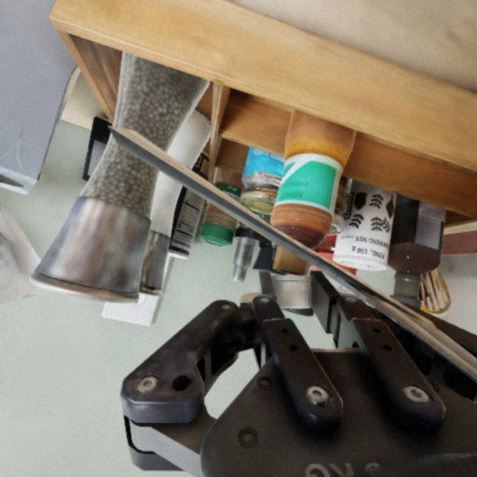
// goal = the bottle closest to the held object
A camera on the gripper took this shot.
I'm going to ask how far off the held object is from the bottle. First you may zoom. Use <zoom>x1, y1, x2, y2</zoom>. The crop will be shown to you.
<zoom>240, 230, 340, 330</zoom>
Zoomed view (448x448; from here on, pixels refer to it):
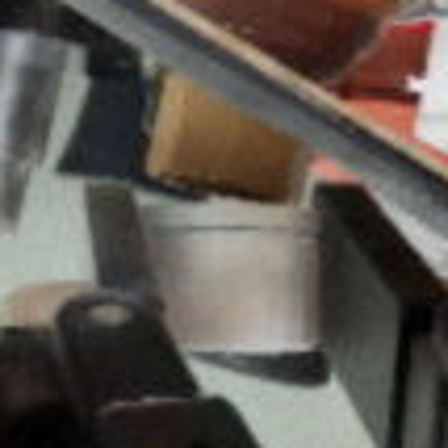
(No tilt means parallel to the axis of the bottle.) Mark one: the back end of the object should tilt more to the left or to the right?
left
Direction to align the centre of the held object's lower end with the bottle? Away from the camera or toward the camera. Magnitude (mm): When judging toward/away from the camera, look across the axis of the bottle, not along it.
Unclear from this view: probably between 5 mm toward and 22 mm away. I'd look again from closer, or from another side.
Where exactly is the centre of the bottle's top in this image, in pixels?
[222, 189]
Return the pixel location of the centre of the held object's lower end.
[214, 210]
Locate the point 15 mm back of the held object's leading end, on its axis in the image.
[217, 316]
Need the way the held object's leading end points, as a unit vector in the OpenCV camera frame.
[0.01, -0.97, 0.22]
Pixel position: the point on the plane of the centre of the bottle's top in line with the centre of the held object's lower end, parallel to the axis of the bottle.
[220, 180]
